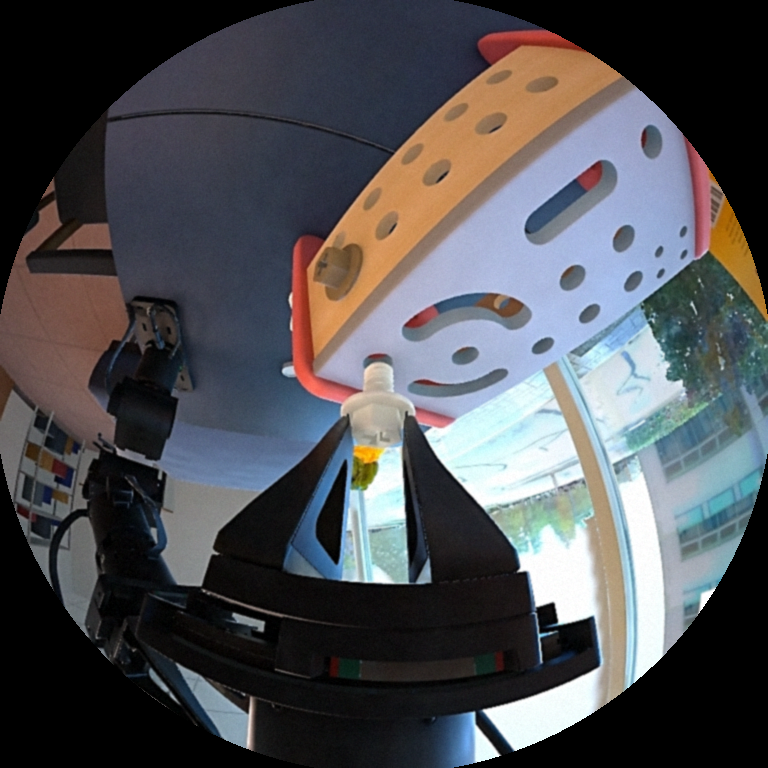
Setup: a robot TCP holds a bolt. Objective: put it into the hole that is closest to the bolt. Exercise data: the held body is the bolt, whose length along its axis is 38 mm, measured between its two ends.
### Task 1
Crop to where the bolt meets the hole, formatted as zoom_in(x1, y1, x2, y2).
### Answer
zoom_in(280, 310, 440, 470)
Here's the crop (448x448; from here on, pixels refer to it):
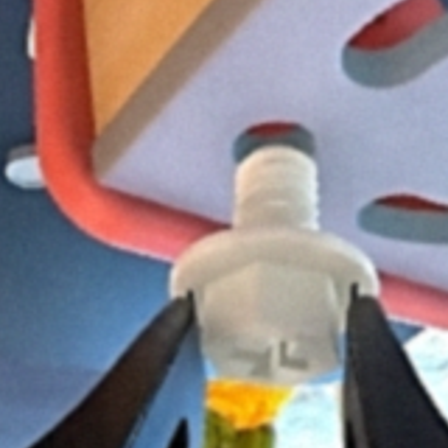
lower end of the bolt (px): [279, 165]
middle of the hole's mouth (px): [273, 149]
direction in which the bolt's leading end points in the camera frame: [0.01, -0.79, 0.61]
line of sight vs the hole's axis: 53.1°
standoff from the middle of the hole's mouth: 4.0 mm
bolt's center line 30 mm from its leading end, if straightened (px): [298, 318]
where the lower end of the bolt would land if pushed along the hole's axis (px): [276, 147]

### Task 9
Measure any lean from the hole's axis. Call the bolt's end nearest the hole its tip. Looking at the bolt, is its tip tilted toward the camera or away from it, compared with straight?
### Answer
away

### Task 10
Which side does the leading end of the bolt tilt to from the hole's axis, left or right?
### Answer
right

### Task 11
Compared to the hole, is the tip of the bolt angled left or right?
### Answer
Right.
